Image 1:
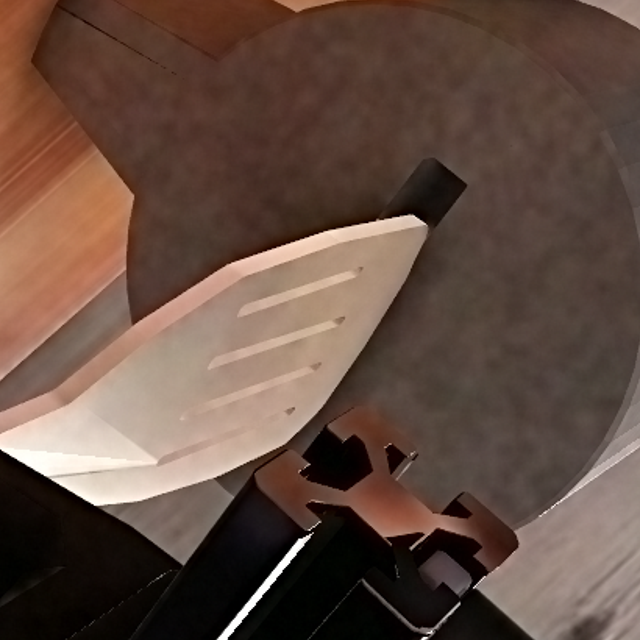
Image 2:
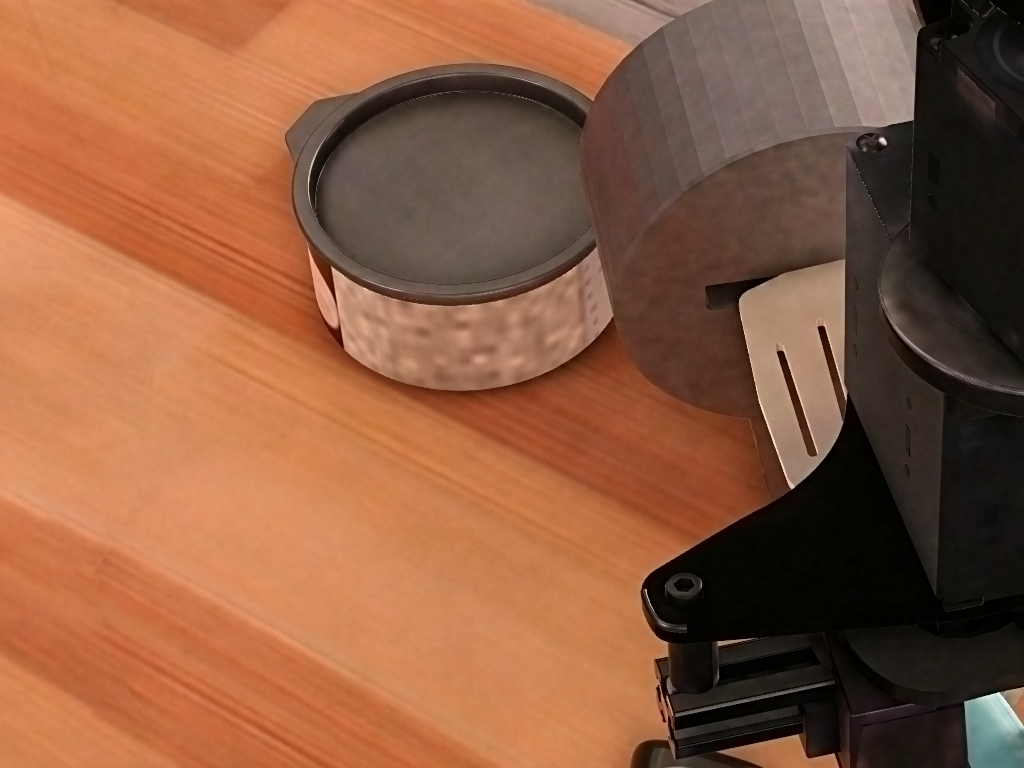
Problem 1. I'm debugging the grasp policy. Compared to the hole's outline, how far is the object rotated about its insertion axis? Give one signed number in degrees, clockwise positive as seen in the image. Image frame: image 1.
-6°
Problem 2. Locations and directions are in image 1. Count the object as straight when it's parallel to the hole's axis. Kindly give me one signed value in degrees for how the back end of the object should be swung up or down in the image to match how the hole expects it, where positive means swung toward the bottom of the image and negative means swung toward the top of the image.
+2°
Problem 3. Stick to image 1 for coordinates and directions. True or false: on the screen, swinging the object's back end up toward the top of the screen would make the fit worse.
True
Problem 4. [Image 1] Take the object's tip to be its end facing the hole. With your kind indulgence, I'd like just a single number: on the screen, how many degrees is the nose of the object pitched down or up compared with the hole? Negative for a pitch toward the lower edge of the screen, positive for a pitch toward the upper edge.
-2°
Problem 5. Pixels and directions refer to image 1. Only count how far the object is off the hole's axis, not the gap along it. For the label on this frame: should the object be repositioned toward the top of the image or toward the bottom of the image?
Top
